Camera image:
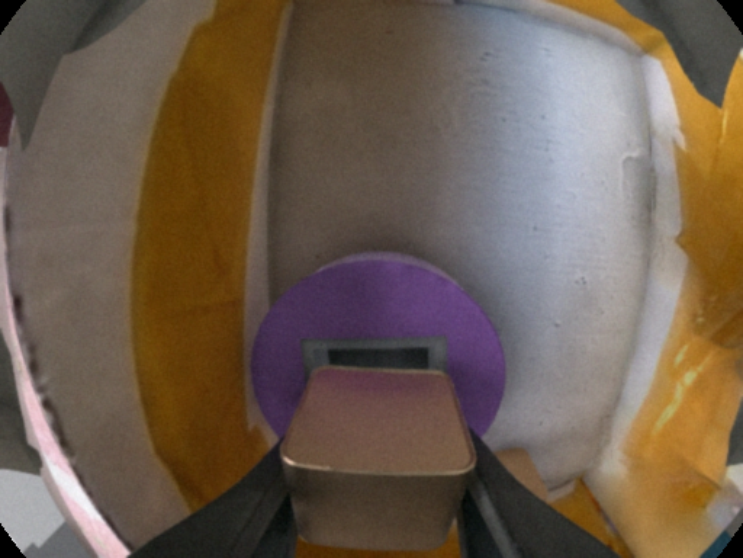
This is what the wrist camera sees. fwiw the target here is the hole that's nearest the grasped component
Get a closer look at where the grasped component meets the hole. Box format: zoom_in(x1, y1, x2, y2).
zoom_in(230, 240, 540, 550)
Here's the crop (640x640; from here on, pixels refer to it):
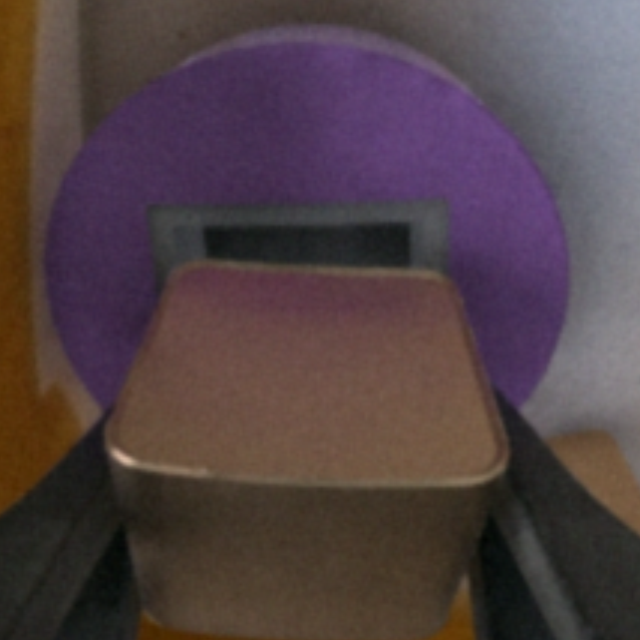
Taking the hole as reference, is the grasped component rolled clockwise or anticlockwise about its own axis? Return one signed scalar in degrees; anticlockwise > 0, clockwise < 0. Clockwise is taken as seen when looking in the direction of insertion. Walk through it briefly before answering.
Across its leading end, its midline runs from [193, 348] to [425, 360]
Matched to the hole, that would run from [194, 356] to [426, 352]
So it's rolled about 5° clockwise
Answer: -5
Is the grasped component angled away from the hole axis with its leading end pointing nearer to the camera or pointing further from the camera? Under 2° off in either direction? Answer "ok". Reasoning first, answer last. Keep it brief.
If it were straight, the grasped component would be seen about 35° from end-on
It's seen about 39° from end-on
Its tail end leans 39 - 35 = 4° further from the camera, so its leading end points nearer to the camera
Answer: nearer
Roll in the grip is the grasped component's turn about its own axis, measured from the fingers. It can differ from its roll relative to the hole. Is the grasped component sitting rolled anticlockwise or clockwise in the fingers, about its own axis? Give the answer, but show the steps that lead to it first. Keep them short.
Across its leading end, its midline runs from [193, 348] to [425, 360]
Square in the fingers, that would run from [193, 353] to [426, 355]
So it's rolled about 3° clockwise
Answer: clockwise
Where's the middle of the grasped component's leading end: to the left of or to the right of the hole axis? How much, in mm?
right, 2.3 mm
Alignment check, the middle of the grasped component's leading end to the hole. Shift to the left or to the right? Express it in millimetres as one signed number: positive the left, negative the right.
+2.3
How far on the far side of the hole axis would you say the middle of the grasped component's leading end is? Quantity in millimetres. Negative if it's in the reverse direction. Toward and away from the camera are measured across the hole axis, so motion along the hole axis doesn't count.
+0.2
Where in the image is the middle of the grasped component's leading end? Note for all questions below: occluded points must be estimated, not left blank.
[309, 357]
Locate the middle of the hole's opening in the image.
[301, 320]
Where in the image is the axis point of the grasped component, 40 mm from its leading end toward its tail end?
[300, 539]
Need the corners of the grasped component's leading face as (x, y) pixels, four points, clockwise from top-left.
[188, 254], [441, 266], [411, 435], [198, 425]
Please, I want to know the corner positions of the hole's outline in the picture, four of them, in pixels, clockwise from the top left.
[170, 225], [425, 221], [418, 397], [194, 397]
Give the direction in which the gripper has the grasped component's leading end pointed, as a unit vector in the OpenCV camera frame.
[0.05, -0.24, 0.97]
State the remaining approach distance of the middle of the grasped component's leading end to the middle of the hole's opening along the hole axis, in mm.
12.2 mm
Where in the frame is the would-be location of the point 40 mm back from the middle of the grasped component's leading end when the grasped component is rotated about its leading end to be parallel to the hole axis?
[293, 527]
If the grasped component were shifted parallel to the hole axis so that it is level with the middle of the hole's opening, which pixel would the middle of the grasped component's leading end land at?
[312, 322]
